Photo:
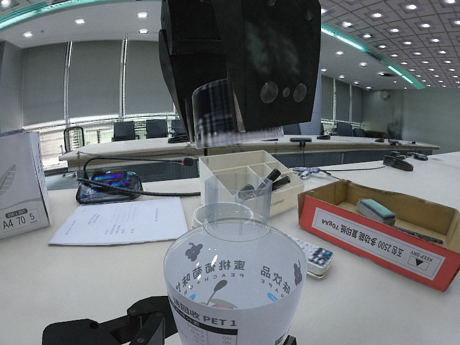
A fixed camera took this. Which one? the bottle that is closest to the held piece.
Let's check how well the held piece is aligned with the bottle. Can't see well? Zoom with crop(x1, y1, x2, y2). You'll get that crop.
crop(160, 90, 300, 230)
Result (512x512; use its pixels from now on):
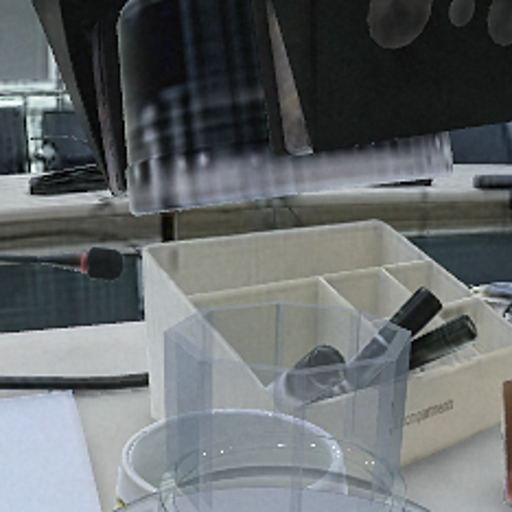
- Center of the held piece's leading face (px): (292, 194)
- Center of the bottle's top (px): (290, 330)
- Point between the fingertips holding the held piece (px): (307, 155)
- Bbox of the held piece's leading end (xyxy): [131, 175, 454, 216]
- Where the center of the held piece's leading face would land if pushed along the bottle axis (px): (289, 336)

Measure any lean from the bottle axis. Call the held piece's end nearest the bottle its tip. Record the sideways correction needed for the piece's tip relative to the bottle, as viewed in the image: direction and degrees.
Left, 8°

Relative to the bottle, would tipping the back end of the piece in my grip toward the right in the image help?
Yes

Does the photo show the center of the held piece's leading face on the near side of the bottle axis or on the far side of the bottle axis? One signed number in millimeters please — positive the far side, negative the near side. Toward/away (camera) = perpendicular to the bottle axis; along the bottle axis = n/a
-2

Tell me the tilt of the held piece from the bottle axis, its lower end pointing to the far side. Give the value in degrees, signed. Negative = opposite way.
-7
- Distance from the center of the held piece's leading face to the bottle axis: 2 mm
